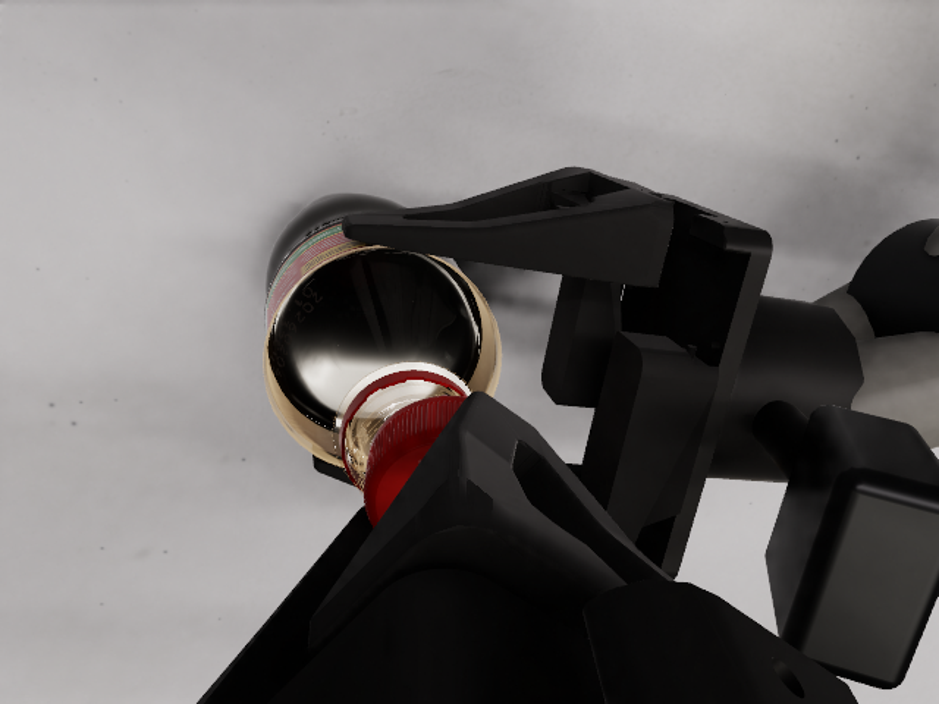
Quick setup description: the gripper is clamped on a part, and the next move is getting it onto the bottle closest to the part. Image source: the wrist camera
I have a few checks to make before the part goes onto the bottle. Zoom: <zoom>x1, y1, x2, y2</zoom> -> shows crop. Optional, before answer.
<zoom>270, 290, 560, 580</zoom>
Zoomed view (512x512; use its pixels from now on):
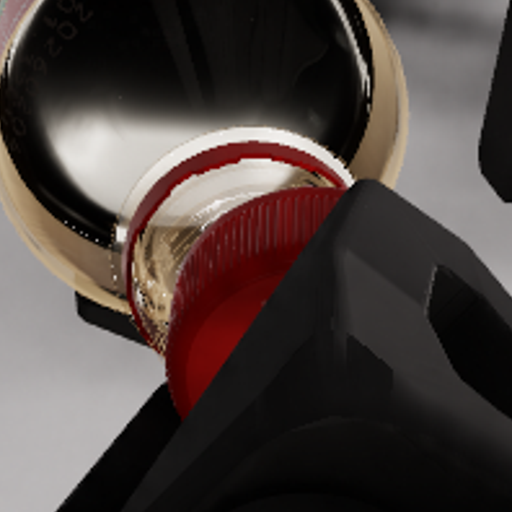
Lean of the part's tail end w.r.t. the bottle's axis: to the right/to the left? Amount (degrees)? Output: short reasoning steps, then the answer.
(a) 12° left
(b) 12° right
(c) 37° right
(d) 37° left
Leading end at (315, 307)
10 mm back along its center line: (314, 364)
If it were straight, that would be at (334, 354)
The difference has a component of 21.3 px to the left
At about 10.12 px/mm, that's 21.3 / 10.12 = 2.1 mm
Its tail end leans asin(2.1 / 10) = 12° that way, so its leading end points to the right
So: a
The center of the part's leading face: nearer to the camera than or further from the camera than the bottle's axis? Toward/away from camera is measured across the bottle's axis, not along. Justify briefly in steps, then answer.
Leading end at (315, 307), bottle at (267, 316)
Gap along the axis ≈ 9.7 mm
Pushed straight on, it lands at (298, 266)
Its miss has a component of 35.9 px nearer to the camera
Scale that way ≈ 7.9 px/mm
Offset = 35.9 / 7.9 = 4.5 mm
So: nearer
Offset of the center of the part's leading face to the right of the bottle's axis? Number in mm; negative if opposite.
5.2
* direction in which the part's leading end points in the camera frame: [-0.02, -0.44, 0.90]
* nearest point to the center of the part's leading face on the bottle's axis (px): (281, 360)
